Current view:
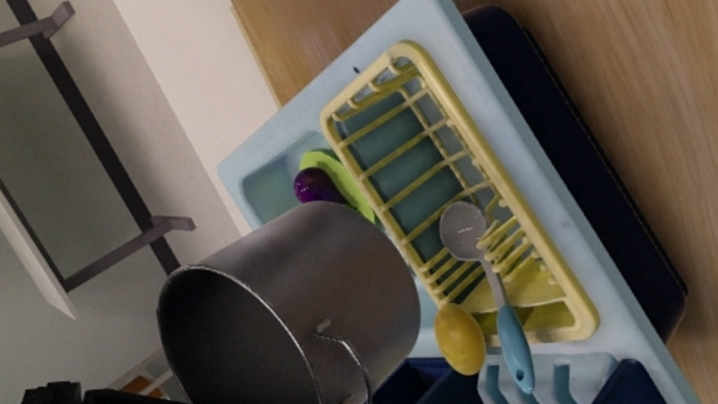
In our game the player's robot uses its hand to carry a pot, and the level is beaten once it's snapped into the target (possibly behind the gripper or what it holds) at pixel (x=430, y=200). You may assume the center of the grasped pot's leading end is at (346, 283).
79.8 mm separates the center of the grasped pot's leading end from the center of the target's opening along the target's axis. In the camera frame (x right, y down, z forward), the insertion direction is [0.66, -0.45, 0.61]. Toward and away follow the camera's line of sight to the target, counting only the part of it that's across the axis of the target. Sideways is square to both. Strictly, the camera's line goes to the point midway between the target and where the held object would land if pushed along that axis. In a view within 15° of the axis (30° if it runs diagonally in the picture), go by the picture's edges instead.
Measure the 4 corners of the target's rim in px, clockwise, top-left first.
(320, 122), (405, 49), (568, 299), (449, 317)
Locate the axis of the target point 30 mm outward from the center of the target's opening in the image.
(394, 228)
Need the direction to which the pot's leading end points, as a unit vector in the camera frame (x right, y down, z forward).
[0.52, -0.30, 0.80]
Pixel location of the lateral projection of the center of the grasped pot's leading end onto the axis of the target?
(328, 280)
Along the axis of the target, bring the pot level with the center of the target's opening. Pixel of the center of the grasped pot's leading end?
(450, 200)
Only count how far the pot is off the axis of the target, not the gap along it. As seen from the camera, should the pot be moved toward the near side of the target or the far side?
far
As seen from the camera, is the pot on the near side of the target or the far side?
near
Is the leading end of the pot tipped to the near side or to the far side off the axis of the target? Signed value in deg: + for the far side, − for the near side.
16
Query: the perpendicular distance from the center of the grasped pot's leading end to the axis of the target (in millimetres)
18.5 mm
